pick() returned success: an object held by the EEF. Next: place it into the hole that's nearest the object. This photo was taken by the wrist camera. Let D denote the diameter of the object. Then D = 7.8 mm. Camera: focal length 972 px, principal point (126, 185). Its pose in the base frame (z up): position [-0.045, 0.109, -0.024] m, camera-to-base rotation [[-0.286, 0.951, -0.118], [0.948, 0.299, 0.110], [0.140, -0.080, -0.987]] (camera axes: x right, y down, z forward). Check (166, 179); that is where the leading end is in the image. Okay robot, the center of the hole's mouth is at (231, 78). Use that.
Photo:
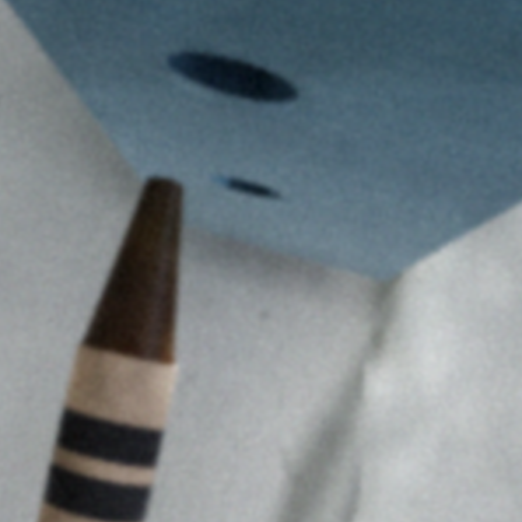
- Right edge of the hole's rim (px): (298, 97)
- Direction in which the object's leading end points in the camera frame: [0.22, -0.97, 0.13]
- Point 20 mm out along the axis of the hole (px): (150, 355)
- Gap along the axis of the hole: 7.1 mm
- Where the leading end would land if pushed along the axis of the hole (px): (191, 93)
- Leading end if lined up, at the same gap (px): (203, 174)
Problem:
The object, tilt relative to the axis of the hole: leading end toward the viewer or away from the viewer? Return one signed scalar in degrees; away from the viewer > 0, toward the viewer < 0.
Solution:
0.6
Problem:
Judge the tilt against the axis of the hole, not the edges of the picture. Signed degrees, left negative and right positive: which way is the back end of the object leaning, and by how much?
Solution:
+4.1°
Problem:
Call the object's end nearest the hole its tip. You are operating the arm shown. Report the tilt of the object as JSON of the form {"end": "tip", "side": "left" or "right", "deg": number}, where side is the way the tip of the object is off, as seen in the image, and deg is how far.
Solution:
{"end": "tip", "side": "left", "deg": 4.1}
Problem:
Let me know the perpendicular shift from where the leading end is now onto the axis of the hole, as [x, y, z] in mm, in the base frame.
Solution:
[0.0, 1.1, 8.4]
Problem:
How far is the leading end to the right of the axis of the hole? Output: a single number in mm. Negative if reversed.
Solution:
-2.5
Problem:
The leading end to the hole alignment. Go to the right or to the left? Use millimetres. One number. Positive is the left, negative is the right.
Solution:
-2.5
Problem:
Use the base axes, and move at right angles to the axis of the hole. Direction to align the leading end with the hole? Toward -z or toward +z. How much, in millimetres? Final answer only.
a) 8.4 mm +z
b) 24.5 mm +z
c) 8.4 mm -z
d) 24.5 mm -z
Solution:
a
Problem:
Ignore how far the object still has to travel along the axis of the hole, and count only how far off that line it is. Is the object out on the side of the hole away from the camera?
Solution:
Yes
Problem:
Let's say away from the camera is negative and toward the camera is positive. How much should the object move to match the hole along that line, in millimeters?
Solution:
+8.1 mm
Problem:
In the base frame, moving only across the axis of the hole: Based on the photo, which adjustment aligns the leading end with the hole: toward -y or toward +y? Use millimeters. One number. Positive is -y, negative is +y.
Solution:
-1.1
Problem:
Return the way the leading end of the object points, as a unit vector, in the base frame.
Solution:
[-1.00, -0.07, -0.02]
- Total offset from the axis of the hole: 8.4 mm
